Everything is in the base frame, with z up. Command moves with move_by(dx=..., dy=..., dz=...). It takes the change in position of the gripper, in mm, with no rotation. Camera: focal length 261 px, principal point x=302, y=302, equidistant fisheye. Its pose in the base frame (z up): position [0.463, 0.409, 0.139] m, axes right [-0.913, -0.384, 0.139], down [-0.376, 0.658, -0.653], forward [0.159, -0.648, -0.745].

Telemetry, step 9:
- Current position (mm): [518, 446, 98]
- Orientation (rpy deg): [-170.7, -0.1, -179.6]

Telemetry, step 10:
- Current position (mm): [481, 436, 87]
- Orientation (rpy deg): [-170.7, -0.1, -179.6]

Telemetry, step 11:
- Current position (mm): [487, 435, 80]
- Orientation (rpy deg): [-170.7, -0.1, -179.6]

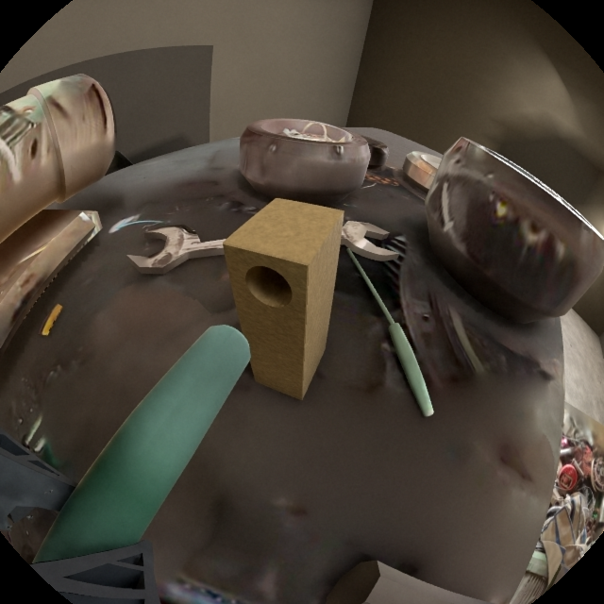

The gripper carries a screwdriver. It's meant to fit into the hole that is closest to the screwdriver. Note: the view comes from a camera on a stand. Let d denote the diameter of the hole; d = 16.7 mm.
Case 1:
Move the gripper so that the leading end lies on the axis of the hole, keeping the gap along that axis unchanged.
move_by(dx=0, dy=0, dz=1)
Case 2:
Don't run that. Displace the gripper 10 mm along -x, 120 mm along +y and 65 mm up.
move_by(dx=-10, dy=120, dz=65)
